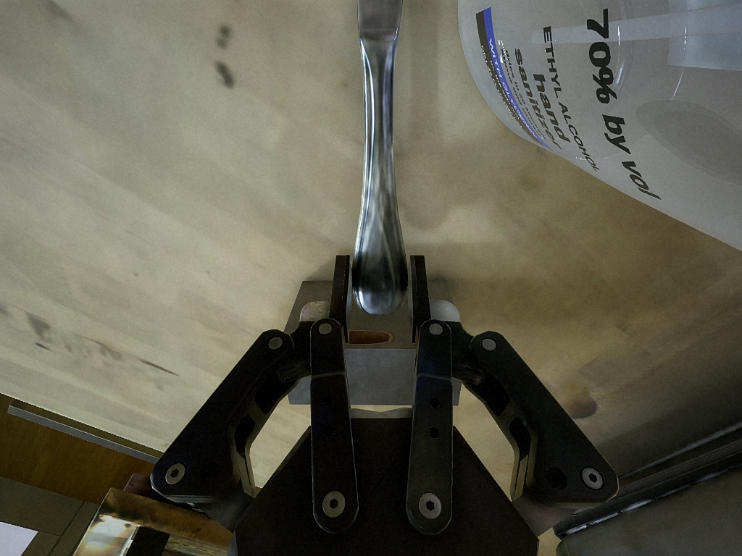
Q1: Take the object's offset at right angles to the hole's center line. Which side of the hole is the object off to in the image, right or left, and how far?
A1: Right, 10.9 mm
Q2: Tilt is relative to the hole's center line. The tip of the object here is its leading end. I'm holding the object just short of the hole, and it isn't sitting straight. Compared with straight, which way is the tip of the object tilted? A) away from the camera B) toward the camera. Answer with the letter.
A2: B
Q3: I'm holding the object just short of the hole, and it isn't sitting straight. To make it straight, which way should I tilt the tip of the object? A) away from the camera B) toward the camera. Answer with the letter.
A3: A
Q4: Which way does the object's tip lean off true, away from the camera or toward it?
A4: Toward
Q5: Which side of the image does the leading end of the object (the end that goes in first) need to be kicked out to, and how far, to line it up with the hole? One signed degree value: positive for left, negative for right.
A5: -2°
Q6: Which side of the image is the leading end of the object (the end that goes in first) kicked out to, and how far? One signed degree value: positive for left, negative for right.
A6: 2°
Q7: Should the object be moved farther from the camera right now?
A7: No
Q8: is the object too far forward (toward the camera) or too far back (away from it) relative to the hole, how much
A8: too far back, 1.3 mm
